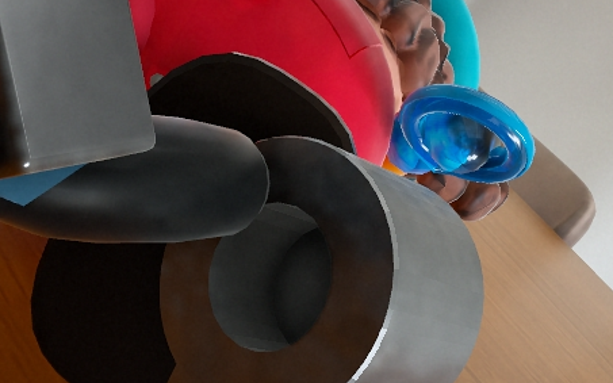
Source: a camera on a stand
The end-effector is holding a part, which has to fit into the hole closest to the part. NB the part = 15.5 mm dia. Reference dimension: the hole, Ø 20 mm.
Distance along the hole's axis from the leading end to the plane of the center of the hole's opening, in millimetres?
1.5 mm
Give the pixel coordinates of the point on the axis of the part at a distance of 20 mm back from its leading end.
[145, 178]
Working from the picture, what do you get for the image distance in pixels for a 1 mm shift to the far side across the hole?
6.0
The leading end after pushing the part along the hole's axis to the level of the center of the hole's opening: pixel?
[244, 185]
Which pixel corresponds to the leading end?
[237, 183]
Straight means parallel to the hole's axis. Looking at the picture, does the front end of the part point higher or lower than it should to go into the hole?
higher
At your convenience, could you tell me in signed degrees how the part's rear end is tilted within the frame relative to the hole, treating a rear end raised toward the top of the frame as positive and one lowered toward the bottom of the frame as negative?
-10°
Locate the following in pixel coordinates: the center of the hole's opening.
[267, 276]
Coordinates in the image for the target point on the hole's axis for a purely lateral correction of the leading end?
[261, 275]
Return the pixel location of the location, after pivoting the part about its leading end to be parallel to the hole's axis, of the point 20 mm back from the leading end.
[140, 149]
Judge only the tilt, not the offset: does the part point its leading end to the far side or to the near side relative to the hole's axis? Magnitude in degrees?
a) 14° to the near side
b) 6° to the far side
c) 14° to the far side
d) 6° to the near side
b
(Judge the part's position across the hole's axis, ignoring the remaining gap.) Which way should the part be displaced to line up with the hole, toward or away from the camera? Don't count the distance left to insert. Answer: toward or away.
toward
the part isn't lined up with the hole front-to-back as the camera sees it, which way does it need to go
forward, toward the camera
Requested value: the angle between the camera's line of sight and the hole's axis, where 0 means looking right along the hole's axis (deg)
36°
